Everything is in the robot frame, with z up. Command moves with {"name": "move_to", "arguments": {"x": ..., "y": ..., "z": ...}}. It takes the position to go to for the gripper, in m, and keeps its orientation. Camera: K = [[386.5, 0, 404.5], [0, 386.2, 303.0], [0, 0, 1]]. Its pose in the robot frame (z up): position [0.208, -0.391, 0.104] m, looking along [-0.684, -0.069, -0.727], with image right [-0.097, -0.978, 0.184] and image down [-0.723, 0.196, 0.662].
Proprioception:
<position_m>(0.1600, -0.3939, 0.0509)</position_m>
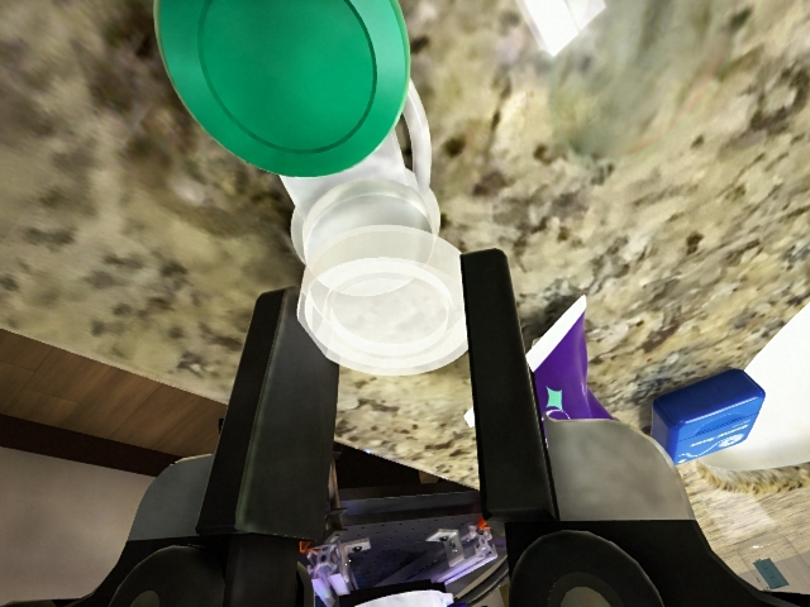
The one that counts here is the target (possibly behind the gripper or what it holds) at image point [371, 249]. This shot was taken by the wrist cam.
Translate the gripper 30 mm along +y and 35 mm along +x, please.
{"name": "move_to", "arguments": {"x": 0.1950, "y": -0.3639, "z": 0.0509}}
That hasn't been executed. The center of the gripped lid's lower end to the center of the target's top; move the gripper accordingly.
{"name": "move_to", "arguments": {"x": 0.1623, "y": -0.3921, "z": 0.0385}}
